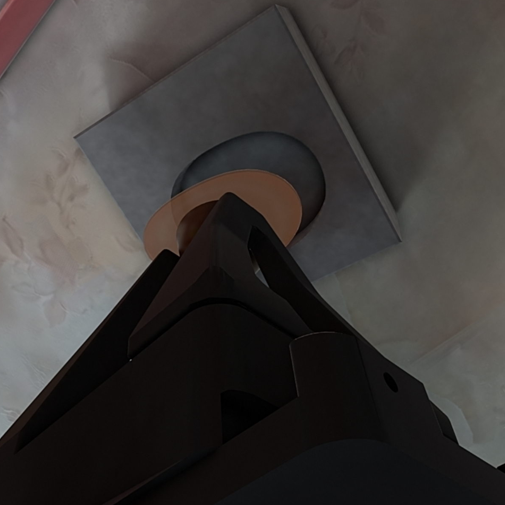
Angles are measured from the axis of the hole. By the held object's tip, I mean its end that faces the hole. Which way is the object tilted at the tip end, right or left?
Left

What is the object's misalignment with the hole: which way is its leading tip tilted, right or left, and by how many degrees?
Left, 17 degrees

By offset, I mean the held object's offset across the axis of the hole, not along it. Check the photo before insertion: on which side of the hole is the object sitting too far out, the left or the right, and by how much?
The left, 5.4 mm

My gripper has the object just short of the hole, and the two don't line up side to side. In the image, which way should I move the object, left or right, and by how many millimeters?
Right, 5.4 mm

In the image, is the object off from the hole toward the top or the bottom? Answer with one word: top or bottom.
bottom

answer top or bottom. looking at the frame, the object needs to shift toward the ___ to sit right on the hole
top

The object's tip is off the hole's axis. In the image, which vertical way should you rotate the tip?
Down

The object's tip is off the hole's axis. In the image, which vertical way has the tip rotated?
Up
